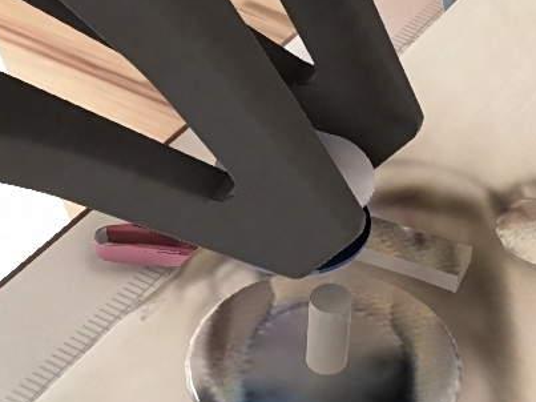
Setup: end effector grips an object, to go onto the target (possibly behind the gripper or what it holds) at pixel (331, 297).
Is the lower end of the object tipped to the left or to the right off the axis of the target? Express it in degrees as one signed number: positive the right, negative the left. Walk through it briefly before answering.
Lower end at [293, 222]
10 mm back along its center line: [295, 166]
If it were straight, that would be at [295, 166]
The difference has a component of 0.3 px to the left
At about 7.75 px/mm, that's 0.3 / 7.75 = 0.0 mm
Its top leans asin(0.0 / 10) = 0° that way
So: 0
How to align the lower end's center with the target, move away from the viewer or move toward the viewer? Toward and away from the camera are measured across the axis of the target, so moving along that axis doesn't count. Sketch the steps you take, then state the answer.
Lower end at [293, 222], target at [331, 297]
Gap along the axis ≈ 3.4 mm
Pushed straight on, it lands at [292, 241]
Its miss has a component of 54.6 px away from the viewer
Scale that way ≈ 5.11 px/mm
Offset = 54.6 / 5.11 = 10.7 mm
So: Toward
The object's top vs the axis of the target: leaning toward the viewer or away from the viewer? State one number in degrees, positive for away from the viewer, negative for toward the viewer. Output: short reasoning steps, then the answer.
If it were straight, the object would be seen about 48° from end-on
It's seen about 48° from end-on
Its top leans 48 - 48 = 0°
So: 0
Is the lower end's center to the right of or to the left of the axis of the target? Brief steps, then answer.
Lower end at [293, 222], target at [331, 297]
Gap along the axis ≈ 3.4 mm
Pushed straight on, it lands at [292, 241]
Its miss has a component of 41.9 px to the left
Scale that way ≈ 7.51 px/mm
Offset = 41.9 / 7.51 = 5.6 mm
So: Left
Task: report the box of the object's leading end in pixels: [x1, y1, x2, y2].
[214, 173, 370, 276]
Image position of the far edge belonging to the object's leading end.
[296, 173]
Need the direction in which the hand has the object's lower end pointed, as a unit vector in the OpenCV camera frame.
[-0.16, 0.72, 0.67]
